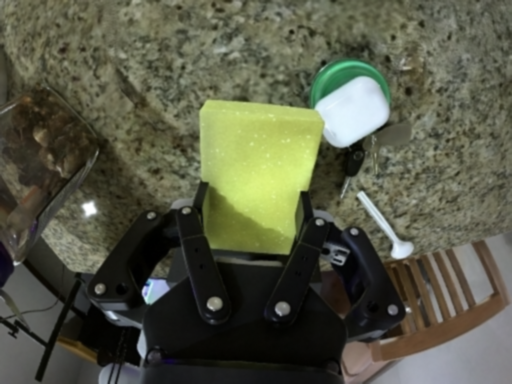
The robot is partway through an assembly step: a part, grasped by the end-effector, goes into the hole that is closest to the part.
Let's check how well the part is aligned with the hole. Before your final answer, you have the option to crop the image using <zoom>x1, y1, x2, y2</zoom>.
<zoom>110, 60, 400, 350</zoom>
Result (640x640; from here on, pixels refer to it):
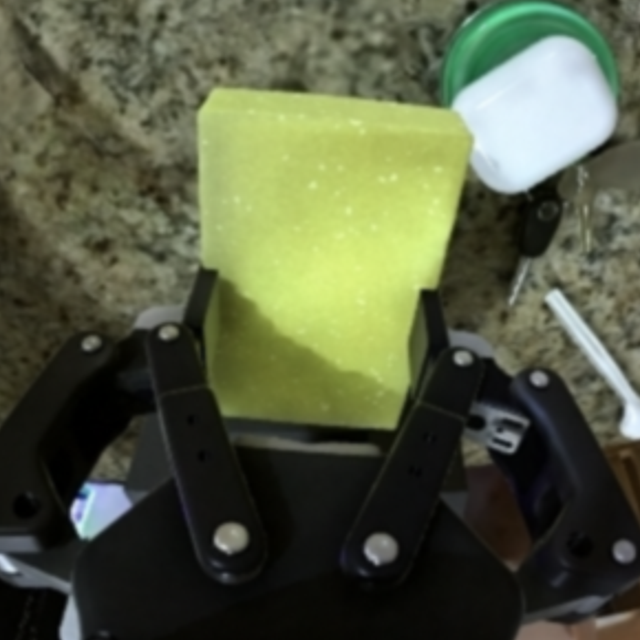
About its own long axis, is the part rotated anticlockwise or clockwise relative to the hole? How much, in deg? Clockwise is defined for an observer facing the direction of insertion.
anticlockwise, 1 degree
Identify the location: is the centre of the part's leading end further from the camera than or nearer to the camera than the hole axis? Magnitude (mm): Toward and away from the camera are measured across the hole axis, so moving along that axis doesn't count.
nearer, 6.1 mm
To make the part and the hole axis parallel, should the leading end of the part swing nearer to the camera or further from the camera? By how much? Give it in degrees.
nearer, 3 degrees
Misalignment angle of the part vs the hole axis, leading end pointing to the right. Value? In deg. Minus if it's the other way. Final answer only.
-9
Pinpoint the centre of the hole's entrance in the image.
[284, 454]
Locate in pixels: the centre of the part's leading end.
[306, 404]
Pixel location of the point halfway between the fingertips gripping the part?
[319, 273]
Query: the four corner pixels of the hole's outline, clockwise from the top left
[209, 431], [368, 430], [369, 477], [199, 476]
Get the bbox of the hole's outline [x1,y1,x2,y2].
[199, 430, 369, 477]
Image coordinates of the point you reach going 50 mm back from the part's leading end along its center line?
[316, 302]
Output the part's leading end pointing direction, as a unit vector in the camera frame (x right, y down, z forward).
[-0.09, 0.78, 0.62]
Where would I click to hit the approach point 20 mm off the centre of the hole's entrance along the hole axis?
[278, 425]
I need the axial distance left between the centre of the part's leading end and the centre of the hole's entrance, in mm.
36.9 mm
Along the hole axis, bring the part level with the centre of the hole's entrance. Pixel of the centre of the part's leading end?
[314, 460]
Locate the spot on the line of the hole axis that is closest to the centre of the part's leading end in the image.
[272, 398]
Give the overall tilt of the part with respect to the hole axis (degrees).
10 degrees
